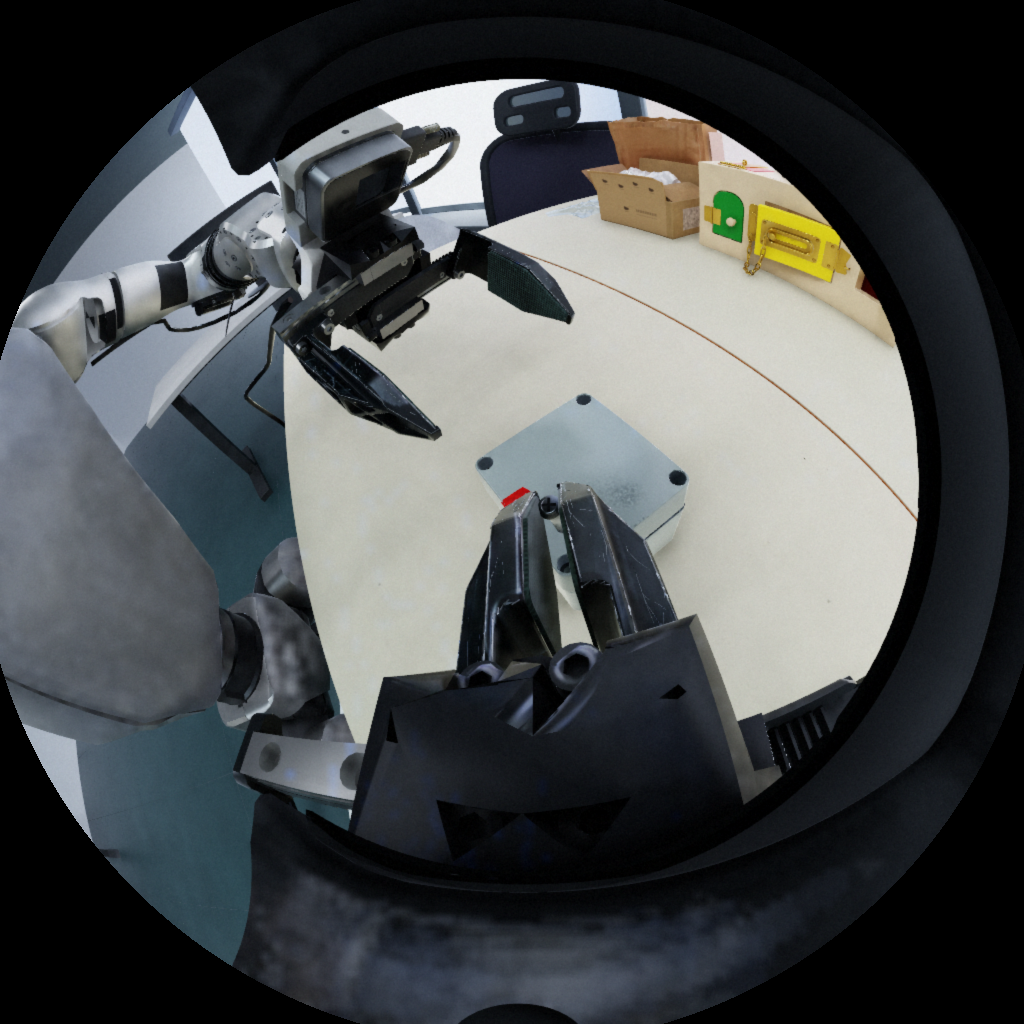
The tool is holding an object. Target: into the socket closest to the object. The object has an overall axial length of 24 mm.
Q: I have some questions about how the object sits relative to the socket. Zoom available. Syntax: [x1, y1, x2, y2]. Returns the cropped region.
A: [490, 460, 620, 590]
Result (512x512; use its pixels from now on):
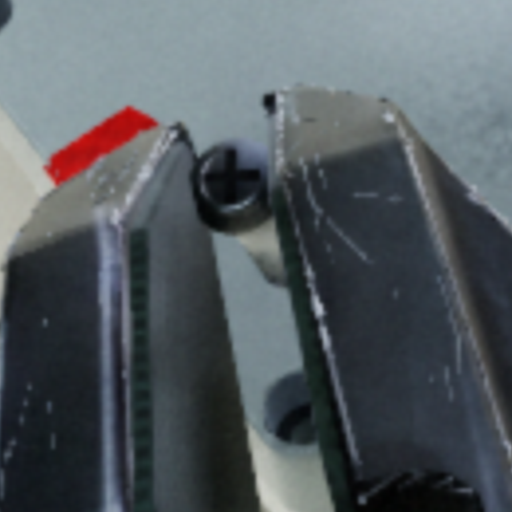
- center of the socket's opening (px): (302,406)
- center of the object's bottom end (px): (287,268)
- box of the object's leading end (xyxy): [264, 245, 311, 292]
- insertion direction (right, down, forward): [0.24, 0.49, 0.84]
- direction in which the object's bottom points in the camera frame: [0.30, 0.32, 0.90]
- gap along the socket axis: 26 mm
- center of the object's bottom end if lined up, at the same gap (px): (271,297)
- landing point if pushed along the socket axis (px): (316,380)

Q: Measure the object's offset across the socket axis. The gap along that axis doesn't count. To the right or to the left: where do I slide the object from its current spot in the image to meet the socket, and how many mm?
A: To the left, 2 mm

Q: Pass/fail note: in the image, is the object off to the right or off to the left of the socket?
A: Off to the right

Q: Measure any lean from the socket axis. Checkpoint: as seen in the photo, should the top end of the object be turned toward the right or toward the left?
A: right

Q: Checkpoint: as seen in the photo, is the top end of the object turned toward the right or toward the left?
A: left

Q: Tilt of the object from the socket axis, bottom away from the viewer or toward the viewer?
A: away

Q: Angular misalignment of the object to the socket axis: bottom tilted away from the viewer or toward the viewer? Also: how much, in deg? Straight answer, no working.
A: away, 9 degrees

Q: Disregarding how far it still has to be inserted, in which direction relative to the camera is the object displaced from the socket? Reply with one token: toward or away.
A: away

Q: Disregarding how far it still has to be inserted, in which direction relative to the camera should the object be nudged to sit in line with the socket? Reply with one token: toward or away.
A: toward
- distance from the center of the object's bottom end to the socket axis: 3 mm
